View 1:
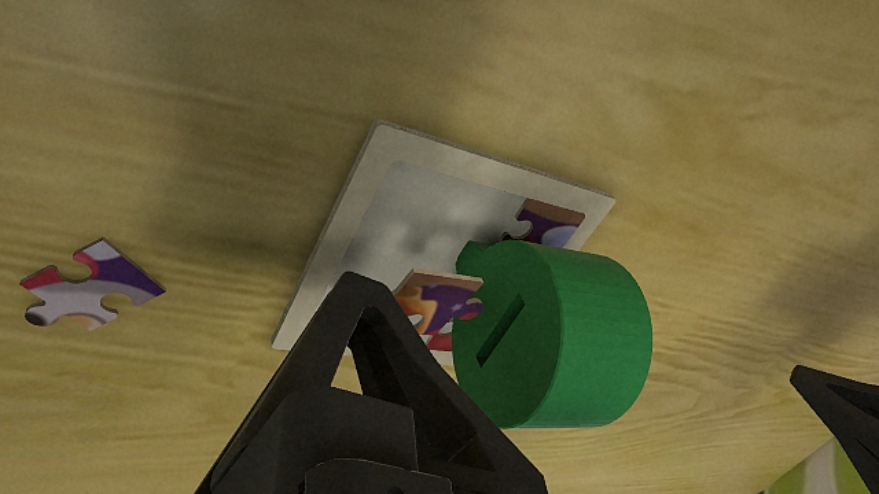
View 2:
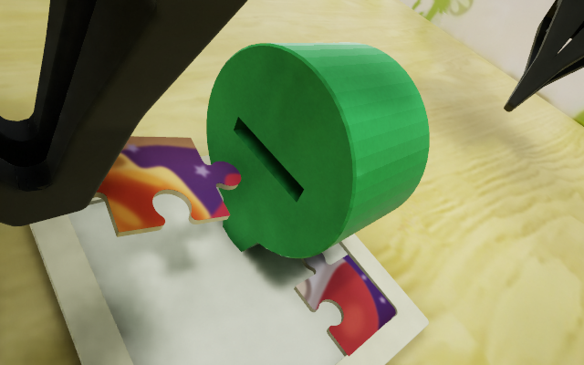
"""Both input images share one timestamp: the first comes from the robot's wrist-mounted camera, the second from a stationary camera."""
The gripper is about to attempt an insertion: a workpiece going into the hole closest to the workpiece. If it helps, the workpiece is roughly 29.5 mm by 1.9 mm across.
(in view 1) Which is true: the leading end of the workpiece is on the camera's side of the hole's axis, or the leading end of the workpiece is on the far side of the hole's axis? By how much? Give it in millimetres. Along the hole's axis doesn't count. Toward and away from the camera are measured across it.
far side, 3.6 mm
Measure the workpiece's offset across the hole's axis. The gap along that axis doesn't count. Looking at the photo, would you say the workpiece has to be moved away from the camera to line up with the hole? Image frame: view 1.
No
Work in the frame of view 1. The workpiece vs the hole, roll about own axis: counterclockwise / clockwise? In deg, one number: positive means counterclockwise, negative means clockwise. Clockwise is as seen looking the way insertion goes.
-5
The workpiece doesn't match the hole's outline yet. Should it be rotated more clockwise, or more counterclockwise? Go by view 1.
It should be rotated more counterclockwise.
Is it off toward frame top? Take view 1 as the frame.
Yes
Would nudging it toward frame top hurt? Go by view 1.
Yes
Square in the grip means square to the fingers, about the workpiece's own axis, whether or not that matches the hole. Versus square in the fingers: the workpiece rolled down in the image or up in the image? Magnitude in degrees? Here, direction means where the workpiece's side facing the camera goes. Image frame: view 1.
0°
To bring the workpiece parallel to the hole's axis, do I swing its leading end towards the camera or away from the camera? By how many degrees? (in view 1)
towards, 11°
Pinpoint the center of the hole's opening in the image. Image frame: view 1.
(499, 331)
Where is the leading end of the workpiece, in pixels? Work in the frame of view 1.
(479, 310)
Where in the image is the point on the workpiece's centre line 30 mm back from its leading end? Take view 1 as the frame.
(413, 303)
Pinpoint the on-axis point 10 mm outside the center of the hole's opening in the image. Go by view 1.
(475, 329)
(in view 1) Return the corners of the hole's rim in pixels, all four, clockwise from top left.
(518, 292), (525, 304), (480, 368), (475, 355)
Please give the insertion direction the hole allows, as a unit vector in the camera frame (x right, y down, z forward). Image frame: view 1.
[0.86, 0.14, 0.48]
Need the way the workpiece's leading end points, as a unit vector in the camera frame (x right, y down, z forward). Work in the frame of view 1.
[0.75, 0.14, 0.64]
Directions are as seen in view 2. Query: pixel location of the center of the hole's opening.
(266, 157)
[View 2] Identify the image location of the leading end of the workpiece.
(238, 174)
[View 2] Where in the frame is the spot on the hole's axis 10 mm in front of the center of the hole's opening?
(240, 165)
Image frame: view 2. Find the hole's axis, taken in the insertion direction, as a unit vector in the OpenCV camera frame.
[0.70, -0.25, 0.67]
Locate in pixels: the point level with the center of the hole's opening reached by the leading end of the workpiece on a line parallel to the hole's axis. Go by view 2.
(254, 169)
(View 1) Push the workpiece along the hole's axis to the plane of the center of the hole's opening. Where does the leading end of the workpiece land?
(494, 311)
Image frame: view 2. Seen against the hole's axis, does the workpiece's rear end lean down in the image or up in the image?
up
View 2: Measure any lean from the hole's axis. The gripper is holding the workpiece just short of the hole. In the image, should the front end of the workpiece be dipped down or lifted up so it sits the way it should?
up
